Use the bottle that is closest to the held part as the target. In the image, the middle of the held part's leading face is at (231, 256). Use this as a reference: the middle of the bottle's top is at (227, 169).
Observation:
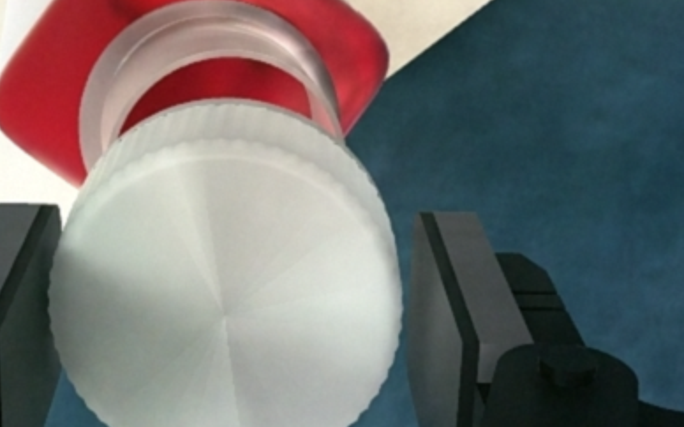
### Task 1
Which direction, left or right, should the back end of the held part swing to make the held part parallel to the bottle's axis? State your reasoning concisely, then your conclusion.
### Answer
Leading end at (231, 256)
10 mm back along its center line: (228, 287)
If it were straight, that would be at (242, 289)
The difference has a component of 12.2 px left
At about 8.51 px/mm, that's 12.2 / 8.51 = 1.4 mm
Its back end leans asin(1.4 / 10) = 8° that way, so its leading end points right
=> right
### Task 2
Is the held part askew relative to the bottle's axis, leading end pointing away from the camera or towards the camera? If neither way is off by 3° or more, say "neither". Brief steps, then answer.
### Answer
Leading end at (231, 256)
10 mm back along its center line: (228, 287)
If it were straight, that would be at (242, 289)
The difference has a component of 6.7 px towards the camera
At about 7.73 px/mm, that's 6.7 / 7.73 = 0.9 mm
Its back end leans asin(0.9 / 10) = 5° that way, so its leading end points away from the camera
=> away
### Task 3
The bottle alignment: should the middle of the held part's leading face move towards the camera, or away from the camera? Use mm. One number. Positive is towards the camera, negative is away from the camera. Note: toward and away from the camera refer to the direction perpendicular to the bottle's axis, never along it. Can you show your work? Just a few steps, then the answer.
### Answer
Leading end at (231, 256), bottle at (227, 169)
Gap along the axis ≈ 22.8 mm
Pushed straight on, it lands at (209, 195)
Its miss has a component of 18.0 px away from the camera
Scale that way ≈ 6.66 px/mm
Offset = 18.0 / 6.66 = 2.7 mm
=> 2.7
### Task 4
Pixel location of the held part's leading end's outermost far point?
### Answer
(284, 399)
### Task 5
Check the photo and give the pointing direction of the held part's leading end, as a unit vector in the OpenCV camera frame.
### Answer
[0.01, -0.28, 0.96]
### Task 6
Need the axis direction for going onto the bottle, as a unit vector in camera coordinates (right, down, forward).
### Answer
[-0.16, -0.30, 0.94]
